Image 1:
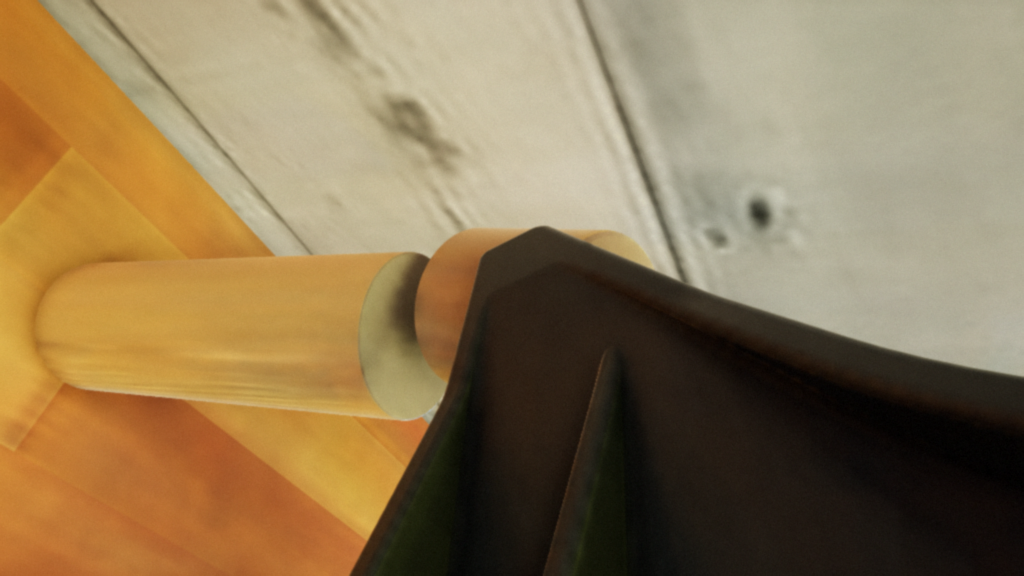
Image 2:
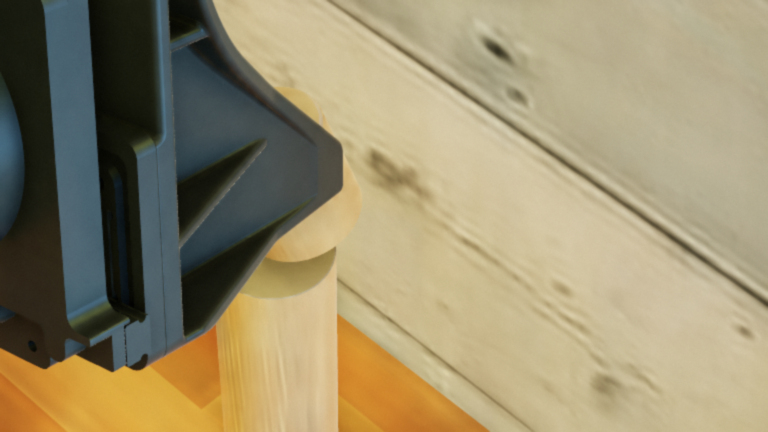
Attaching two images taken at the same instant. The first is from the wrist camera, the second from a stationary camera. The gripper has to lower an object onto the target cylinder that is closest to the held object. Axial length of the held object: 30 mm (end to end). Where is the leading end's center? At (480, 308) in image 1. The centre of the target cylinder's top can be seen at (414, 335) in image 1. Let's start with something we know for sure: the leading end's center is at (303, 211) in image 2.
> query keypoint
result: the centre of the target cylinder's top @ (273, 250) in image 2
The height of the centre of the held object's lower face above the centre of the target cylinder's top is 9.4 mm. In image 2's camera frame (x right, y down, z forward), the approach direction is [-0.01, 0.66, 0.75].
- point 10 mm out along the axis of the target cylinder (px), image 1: (462, 337)
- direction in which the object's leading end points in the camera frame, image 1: [-0.69, -0.07, 0.72]
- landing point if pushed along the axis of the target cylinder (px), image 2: (304, 237)
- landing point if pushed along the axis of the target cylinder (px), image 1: (436, 308)

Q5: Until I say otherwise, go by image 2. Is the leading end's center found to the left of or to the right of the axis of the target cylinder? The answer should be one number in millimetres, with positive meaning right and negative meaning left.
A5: 7.3

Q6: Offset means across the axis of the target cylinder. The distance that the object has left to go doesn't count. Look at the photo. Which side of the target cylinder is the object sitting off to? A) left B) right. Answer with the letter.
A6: B

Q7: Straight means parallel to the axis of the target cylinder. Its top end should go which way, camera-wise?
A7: Away from the camera.

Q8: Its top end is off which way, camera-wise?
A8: Toward the camera.

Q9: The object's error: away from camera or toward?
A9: Away from the camera.

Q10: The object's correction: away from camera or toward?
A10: Toward the camera.

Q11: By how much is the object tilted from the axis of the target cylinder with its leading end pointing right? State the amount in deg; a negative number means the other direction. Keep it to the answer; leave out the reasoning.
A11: 17

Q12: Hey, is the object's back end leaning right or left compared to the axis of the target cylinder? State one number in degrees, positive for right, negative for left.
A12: -17

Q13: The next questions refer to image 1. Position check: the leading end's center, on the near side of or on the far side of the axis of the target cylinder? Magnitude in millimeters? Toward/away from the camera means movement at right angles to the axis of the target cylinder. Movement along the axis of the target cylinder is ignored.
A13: far side, 6.5 mm
